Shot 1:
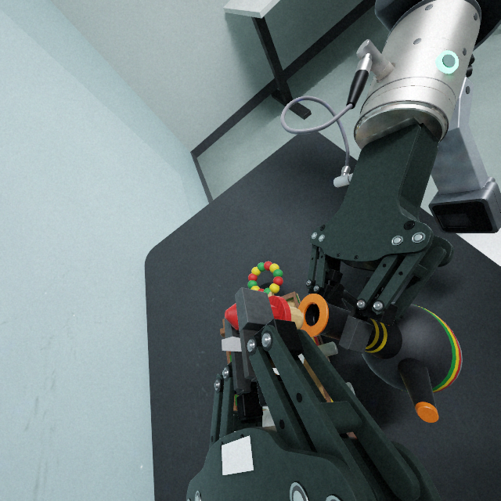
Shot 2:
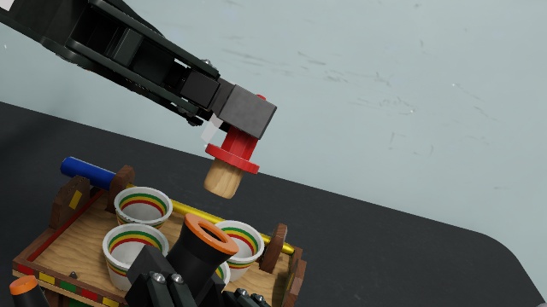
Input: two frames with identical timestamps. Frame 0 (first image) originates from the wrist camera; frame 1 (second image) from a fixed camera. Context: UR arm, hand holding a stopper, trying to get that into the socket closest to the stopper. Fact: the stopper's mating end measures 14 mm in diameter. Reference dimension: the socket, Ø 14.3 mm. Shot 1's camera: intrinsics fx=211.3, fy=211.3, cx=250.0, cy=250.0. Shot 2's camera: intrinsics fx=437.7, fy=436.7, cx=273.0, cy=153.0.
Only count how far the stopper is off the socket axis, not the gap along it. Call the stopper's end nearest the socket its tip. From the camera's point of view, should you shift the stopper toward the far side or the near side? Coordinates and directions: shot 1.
The far side
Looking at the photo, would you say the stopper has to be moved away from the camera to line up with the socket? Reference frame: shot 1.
Yes
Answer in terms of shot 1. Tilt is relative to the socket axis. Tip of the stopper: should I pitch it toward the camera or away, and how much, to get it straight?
Toward, 5.3°
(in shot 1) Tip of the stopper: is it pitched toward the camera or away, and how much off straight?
Away, 5.3°
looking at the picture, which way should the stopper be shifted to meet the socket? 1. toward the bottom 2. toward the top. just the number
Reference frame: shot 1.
2
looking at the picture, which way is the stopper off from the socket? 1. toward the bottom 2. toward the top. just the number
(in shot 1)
1
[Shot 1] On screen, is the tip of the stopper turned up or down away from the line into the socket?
up
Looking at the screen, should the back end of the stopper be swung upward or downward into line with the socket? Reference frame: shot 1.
upward
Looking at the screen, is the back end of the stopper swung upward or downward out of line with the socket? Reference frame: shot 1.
downward
